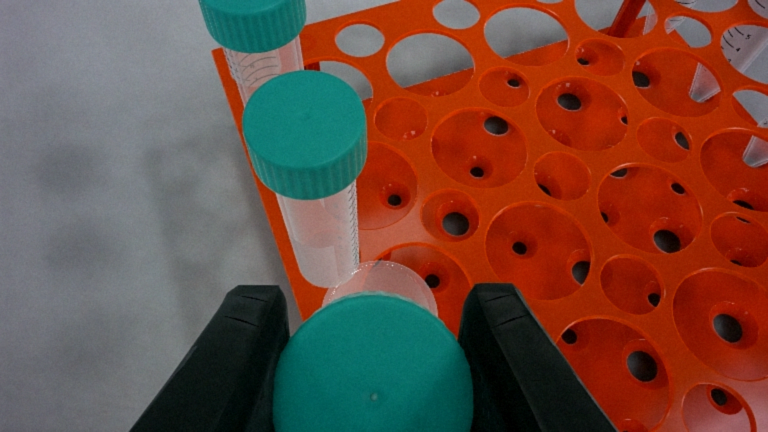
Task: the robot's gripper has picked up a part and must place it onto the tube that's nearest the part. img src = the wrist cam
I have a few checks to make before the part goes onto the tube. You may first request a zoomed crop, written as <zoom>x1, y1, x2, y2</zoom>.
<zoom>260, 172, 520, 432</zoom>
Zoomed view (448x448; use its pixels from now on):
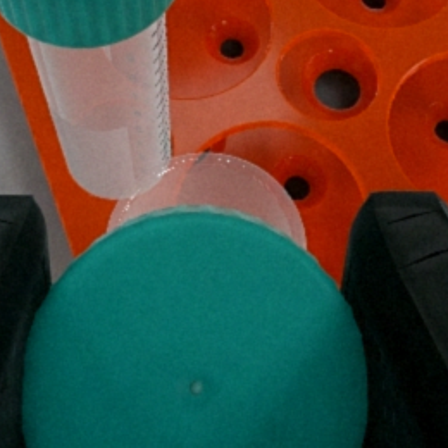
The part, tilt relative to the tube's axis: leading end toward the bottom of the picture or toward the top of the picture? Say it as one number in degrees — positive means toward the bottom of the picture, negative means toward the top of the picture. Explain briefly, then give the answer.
Leading end at (195, 359)
10 mm back along its center line: (194, 389)
If it were straight, that would be at (196, 326)
The difference has a component of 60.5 px toward the bottom of the picture
At about 17.15 px/mm, that's 60.5 / 17.15 = 3.5 mm
Its rear end leans asin(3.5 / 10) = 20° that way, so its leading end points toward the top of the picture
Answer: -20
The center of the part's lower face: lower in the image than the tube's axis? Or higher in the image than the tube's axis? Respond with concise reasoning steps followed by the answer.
Leading end at (195, 359), tube at (205, 245)
Gap along the axis ≈ 7.6 mm
Pushed straight on, it lands at (195, 378)
Its miss has a component of 133.0 px toward the bottom of the picture
Scale that way ≈ 12.57 px/mm
Offset = 133.0 / 12.57 = 10.6 mm
Answer: lower
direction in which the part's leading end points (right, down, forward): [-0.01, 0.12, 0.99]
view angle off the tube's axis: 17°
